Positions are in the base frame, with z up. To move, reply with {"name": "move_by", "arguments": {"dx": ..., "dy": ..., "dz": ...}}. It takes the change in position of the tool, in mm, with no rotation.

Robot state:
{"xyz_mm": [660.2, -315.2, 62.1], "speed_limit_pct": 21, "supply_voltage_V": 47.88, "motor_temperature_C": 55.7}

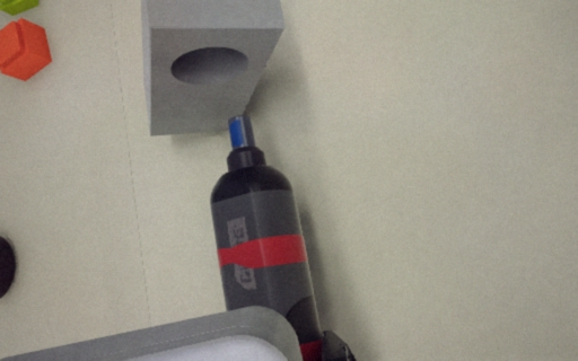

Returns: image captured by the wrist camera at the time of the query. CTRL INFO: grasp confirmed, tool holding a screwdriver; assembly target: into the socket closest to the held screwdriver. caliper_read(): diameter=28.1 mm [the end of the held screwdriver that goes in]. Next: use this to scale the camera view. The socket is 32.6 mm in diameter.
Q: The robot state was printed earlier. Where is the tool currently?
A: [660.2, -315.2, 62.1]

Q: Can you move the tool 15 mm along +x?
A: {"name": "move_by", "arguments": {"dx": 15.0, "dy": 0.0, "dz": 0.0}}

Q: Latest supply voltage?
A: 47.88 V
